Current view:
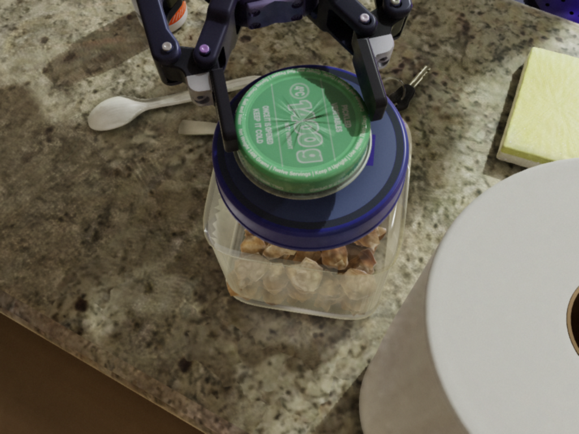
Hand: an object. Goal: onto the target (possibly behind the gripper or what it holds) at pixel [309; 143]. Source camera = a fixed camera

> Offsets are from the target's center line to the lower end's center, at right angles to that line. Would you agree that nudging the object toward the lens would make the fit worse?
Yes

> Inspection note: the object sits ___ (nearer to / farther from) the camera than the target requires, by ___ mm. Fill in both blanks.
Nearer to, 10.5 mm

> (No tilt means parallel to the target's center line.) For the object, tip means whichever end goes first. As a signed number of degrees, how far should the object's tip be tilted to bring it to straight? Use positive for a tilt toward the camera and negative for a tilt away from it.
-2°

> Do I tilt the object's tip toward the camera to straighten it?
No.

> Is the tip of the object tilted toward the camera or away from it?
toward

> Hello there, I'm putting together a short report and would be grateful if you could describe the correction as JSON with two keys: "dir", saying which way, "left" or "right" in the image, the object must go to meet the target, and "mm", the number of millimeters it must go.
{"dir": "right", "mm": 4.5}

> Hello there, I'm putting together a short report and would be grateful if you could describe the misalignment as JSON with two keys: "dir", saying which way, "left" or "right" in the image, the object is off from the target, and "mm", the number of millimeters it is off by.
{"dir": "left", "mm": 4.5}

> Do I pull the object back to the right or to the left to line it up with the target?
right
